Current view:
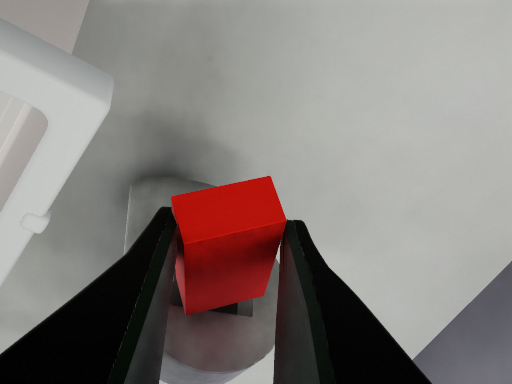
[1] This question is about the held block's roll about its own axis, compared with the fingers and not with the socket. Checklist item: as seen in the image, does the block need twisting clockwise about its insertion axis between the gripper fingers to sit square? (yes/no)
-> Yes

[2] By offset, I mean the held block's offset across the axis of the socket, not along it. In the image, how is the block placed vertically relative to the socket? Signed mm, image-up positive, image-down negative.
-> -0.6 mm

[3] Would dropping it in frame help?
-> No

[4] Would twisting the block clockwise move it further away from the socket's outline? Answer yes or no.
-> No

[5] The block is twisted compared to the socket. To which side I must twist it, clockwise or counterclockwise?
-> Clockwise

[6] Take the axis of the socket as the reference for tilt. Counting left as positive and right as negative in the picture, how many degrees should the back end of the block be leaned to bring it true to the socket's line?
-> -15°
